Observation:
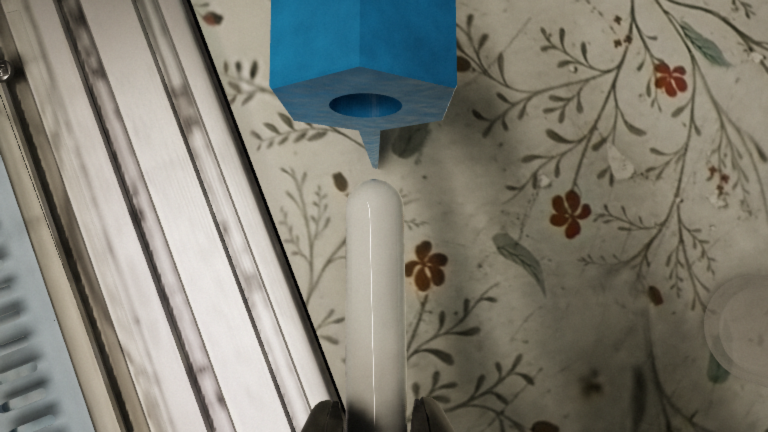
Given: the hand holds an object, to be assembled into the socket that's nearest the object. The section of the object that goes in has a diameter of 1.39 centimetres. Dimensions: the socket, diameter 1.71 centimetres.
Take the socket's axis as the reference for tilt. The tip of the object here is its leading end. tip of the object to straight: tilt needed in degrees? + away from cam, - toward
+7.6°
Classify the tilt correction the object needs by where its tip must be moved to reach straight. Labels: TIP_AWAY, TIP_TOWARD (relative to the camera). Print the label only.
TIP_AWAY
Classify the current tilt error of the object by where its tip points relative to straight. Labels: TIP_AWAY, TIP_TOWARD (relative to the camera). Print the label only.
TIP_TOWARD
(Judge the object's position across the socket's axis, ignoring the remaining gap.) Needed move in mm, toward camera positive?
-1.7 mm
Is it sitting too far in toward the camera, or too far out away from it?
Too far in toward the camera
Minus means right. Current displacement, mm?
-2.1 mm
